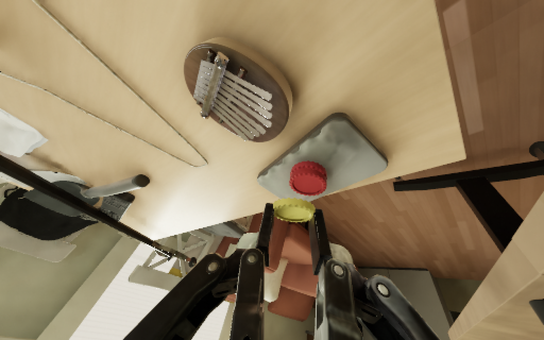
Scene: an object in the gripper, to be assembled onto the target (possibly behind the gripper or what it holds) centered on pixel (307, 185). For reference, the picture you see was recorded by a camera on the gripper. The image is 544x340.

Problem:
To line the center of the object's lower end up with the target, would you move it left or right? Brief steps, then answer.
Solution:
Leading end at (293, 207), target at (307, 185)
Gap along the axis ≈ 25.0 mm
Pushed straight on, it lands at (297, 181)
Its miss has a component of 10.7 px left
Scale that way ≈ 1.18 px/mm
Offset = 10.7 / 1.18 = 9.1 mm
Final answer: Right
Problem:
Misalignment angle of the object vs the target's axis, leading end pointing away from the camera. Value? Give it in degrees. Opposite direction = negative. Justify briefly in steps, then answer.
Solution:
Leading end at (293, 207)
10 mm back along its center line: (292, 220)
If it were straight, that would be at (291, 219)
The difference has a component of 0.6 px away from the camera
At about 0.62 px/mm, that's 0.6 / 0.62 = 1.0 mm
Its back end leans asin(1.0 / 10) = 6° that way, so its leading end points toward the camera
Final answer: -6
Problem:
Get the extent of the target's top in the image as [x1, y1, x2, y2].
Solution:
[289, 173, 326, 196]
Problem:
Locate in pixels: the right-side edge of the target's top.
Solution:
(326, 188)
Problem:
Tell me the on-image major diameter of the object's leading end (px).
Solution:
43 px
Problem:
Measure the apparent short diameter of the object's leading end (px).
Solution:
18 px
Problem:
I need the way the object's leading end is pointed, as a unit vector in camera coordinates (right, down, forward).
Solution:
[0.12, -0.79, 0.60]
